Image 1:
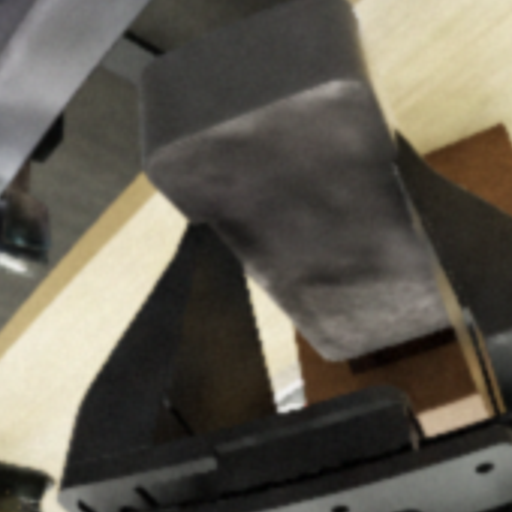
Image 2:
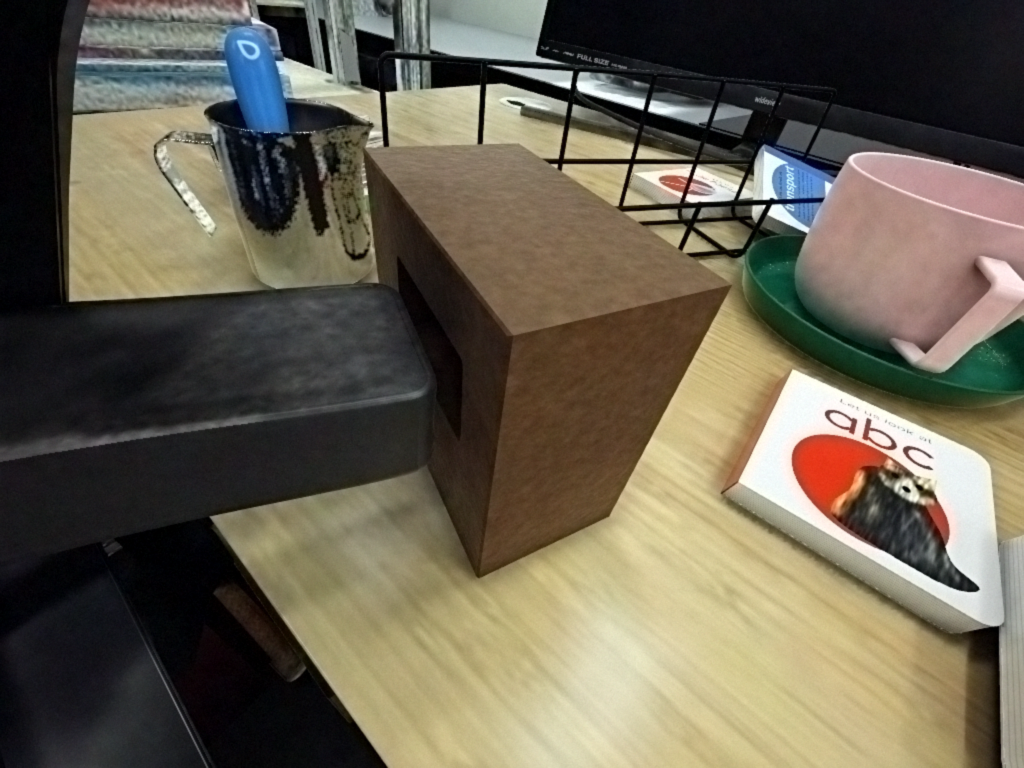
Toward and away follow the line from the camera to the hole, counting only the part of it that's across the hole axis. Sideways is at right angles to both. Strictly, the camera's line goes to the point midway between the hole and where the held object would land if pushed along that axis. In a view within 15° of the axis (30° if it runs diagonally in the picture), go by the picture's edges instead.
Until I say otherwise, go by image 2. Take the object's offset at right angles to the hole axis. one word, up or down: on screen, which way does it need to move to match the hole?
up
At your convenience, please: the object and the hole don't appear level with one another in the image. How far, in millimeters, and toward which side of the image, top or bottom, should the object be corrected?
Toward the top, 6.8 mm
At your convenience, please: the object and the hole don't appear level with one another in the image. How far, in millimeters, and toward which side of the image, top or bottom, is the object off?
Toward the bottom, 6.8 mm
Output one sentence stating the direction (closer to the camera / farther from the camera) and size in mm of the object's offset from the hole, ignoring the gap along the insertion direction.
The object is 2.3 mm closer to the camera.
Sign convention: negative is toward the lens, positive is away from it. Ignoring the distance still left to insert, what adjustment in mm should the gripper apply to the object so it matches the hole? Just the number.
2.3
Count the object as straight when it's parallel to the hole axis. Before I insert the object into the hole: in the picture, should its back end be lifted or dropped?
Dropped
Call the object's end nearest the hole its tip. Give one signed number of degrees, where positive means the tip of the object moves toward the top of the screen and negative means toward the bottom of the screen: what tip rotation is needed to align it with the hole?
6.0
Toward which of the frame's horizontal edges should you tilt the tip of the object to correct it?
Toward the top edge
